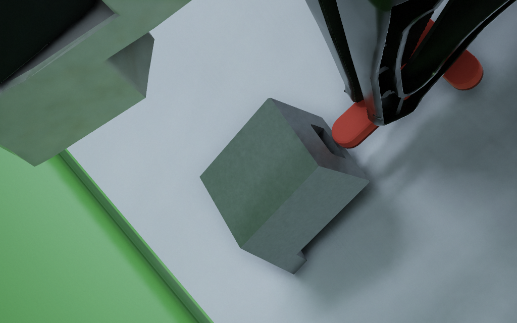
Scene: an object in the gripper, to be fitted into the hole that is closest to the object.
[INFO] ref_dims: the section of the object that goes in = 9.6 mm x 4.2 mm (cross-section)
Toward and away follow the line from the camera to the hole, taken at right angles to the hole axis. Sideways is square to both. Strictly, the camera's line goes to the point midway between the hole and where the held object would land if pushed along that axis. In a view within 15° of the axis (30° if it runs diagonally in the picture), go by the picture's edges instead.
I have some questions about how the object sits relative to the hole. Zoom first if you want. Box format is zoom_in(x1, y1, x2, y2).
zoom_in(300, 90, 400, 190)
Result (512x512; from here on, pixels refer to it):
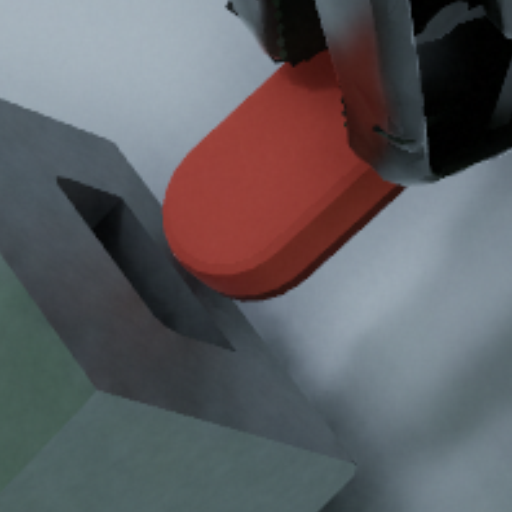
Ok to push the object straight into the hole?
No. Swing the object's tail end 3° to the left and 10° nearer to the camera, pivoting on its leading end. Move the object 2.1 mm to the left and 2.6 mm nearer to the camera. Then guide it straight in.
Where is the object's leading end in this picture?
(186, 267)
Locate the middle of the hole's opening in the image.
(142, 261)
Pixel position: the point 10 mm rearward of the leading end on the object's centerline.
(315, 147)
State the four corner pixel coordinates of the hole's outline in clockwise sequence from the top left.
(47, 170), (121, 197), (237, 352), (163, 329)
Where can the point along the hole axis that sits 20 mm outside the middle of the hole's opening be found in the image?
(383, 5)
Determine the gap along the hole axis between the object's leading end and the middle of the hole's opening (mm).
0.7 mm
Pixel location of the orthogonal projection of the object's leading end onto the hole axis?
(150, 252)
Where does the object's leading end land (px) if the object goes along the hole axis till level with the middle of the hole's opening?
(178, 276)
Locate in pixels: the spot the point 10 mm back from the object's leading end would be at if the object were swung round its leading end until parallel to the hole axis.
(304, 143)
